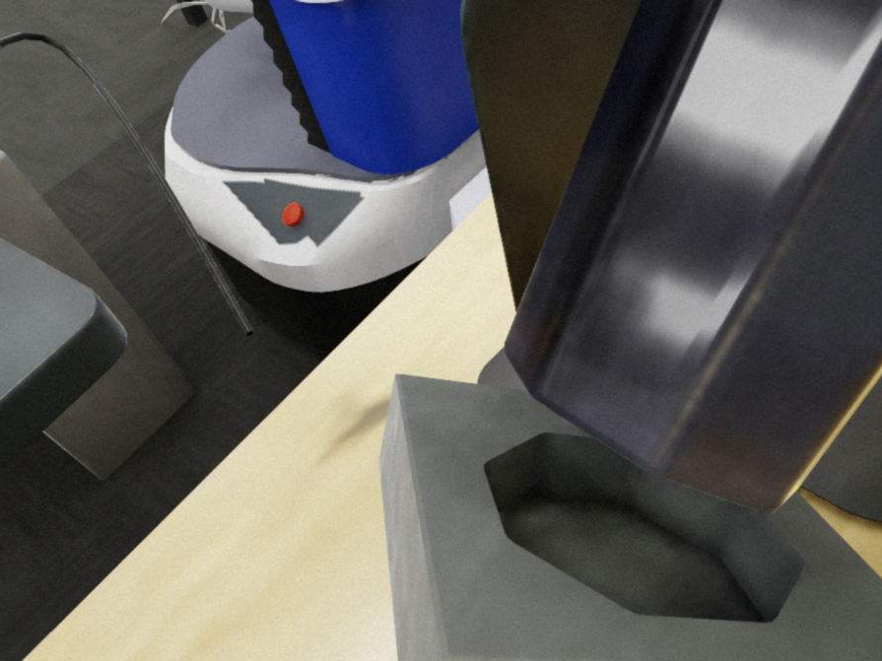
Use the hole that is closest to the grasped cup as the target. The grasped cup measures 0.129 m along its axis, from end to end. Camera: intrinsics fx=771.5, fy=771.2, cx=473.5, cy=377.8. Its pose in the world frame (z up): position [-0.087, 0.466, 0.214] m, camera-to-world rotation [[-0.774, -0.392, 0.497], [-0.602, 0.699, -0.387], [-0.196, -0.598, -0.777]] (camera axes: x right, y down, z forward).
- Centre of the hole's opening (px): [640, 512]
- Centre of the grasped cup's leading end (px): [643, 423]
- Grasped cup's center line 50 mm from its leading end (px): [793, 151]
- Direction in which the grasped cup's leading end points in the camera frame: [-0.41, 0.87, 0.27]
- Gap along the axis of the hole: 16 mm
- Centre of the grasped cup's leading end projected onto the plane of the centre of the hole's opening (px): [617, 500]
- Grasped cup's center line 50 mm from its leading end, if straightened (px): [741, 130]

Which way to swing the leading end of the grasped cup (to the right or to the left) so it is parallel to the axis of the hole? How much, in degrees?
Right, 9.7°

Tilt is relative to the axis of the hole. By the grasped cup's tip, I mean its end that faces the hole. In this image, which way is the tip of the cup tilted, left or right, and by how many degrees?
Left, 9.7 degrees

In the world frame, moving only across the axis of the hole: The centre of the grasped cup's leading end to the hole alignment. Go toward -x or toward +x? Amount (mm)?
-x, 5 mm

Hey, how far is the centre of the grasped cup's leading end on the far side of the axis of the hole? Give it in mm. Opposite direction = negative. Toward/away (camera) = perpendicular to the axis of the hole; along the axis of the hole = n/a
+1

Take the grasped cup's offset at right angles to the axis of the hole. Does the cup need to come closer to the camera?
Yes.

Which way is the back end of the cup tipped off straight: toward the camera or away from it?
The back end is tipped away from the camera.

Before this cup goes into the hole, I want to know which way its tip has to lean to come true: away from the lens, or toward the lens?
Away from the lens

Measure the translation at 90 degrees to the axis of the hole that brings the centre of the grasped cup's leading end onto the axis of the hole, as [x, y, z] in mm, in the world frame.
[-4.6, -0.2, -0.2]

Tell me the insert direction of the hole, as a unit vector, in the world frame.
[0.00, 0.61, -0.79]

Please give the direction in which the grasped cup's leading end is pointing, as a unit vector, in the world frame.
[0.11, 0.75, -0.65]
